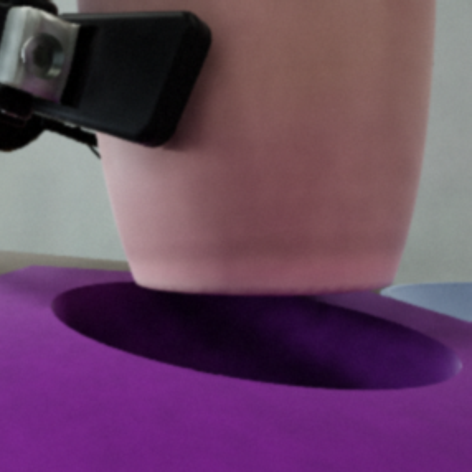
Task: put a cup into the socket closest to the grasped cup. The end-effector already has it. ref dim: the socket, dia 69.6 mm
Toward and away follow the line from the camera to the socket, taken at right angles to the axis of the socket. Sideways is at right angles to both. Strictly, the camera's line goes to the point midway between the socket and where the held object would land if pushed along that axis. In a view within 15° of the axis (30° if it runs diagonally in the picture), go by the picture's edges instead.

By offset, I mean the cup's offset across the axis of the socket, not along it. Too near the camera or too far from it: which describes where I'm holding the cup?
Too far from it.
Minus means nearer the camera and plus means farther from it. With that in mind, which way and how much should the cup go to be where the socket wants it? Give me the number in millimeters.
-16.7 mm
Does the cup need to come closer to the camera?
Yes.
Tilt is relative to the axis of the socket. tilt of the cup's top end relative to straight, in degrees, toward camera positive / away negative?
-3°
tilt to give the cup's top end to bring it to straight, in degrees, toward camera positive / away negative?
+3°
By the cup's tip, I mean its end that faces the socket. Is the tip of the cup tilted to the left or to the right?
The tip is tilted to the right.
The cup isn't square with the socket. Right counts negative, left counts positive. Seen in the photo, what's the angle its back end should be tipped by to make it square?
-6°
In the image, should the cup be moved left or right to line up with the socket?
Left
